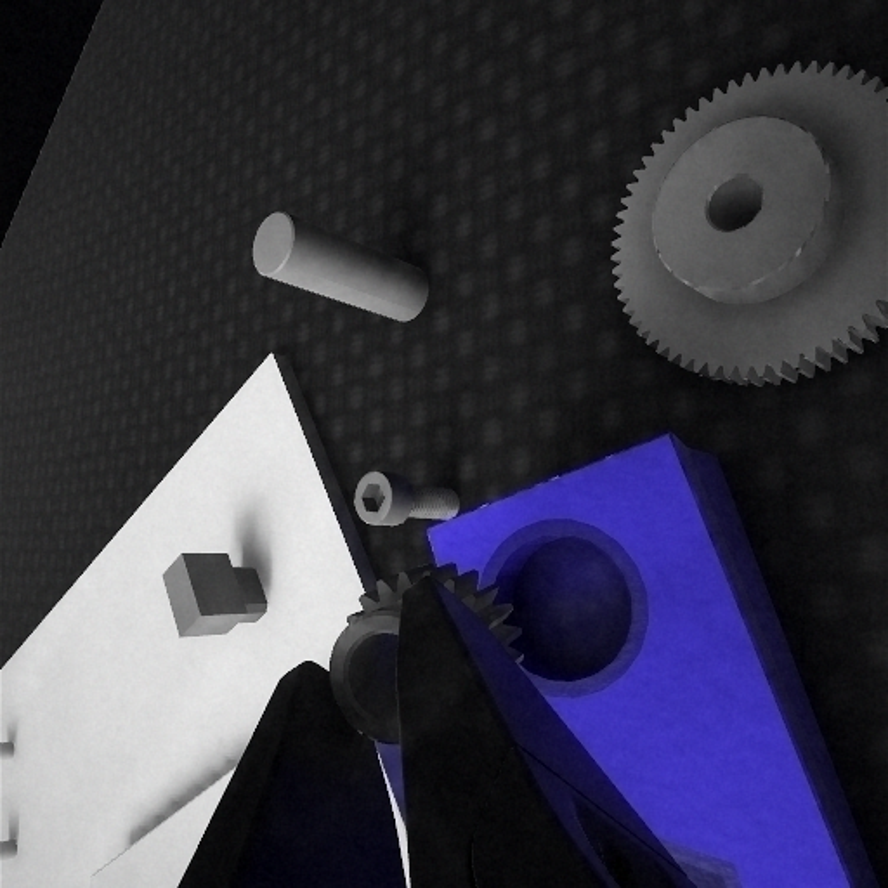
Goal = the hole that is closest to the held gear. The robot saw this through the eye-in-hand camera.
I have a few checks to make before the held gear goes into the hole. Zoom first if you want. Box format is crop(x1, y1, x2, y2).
crop(320, 470, 720, 870)
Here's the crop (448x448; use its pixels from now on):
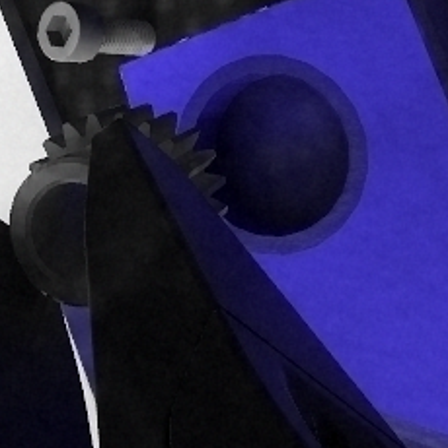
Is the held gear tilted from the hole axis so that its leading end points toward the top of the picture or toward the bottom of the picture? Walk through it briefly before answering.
Leading end at (140, 192)
20 mm back along its center line: (75, 231)
If it were straight, that would be at (64, 210)
The difference has a component of 23.2 px toward the bottom of the picture
At about 9.78 px/mm, that's 23.2 / 9.78 = 2.4 mm
Its rear end leans asin(2.4 / 20) = 7° that way, so its leading end points toward the top of the picture
Answer: up
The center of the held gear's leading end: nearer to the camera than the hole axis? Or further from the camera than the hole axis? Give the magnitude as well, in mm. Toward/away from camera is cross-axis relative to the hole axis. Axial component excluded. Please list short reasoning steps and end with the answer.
Leading end at (140, 192), hole at (267, 153)
Gap along the axis ≈ 32.0 mm
Pushed straight in, it lands at (221, 173)
Its miss has a component of 49.4 px further from the camera
Scale that way ≈ 6.09 px/mm
Offset = 49.4 / 6.09 = 8.1 mm
Answer: 8.1 mm further
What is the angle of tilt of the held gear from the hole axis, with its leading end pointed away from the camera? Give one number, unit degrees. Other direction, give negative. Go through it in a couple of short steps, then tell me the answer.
Leading end at (140, 192)
20 mm back along its center line: (75, 231)
If it were straight, that would be at (64, 210)
The difference has a component of 6.7 px nearer to the camera
At about 8.39 px/mm, that's 6.7 / 8.39 = 0.8 mm
Its rear end leans asin(0.8 / 20) = 2° that way, so its leading end points further from the camera
Answer: 2
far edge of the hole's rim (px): (193, 169)
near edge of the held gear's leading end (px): (224, 173)
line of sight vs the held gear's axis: 23°
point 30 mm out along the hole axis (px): (201, 166)
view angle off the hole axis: 16°
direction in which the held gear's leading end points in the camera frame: [0.34, 0.03, 0.94]
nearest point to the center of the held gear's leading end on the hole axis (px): (196, 167)
